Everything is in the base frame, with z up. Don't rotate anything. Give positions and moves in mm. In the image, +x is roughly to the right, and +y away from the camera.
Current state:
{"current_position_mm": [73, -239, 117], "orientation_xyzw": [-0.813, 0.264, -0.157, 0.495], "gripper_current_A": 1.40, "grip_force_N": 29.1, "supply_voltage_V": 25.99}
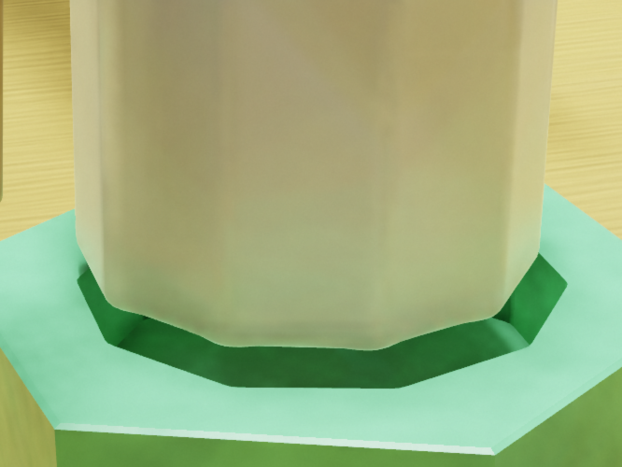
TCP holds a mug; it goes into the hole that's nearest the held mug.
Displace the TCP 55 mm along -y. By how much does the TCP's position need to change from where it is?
[0, -55, 0]
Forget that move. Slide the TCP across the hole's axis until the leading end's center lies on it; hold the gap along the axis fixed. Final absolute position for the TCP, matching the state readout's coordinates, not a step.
[76, -244, 117]
